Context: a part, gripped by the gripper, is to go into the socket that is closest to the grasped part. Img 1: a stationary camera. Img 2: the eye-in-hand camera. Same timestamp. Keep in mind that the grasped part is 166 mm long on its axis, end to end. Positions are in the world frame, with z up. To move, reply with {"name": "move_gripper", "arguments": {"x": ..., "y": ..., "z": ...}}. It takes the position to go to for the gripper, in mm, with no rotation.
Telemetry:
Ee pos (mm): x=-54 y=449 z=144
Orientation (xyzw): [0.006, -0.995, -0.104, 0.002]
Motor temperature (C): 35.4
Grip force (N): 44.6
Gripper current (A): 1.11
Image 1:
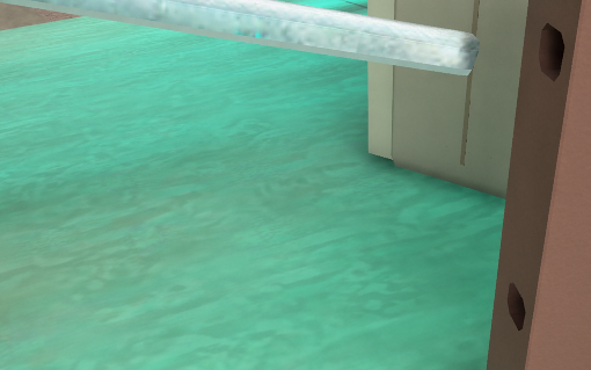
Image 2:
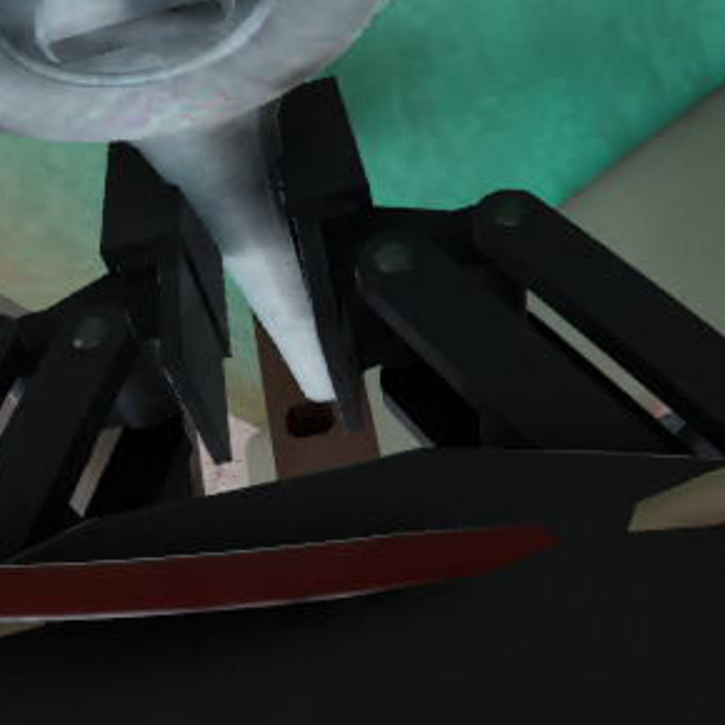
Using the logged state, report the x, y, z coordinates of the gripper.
x=-54 y=449 z=144
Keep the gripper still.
{"name": "move_gripper", "arguments": {"x": -54, "y": 449, "z": 144}}
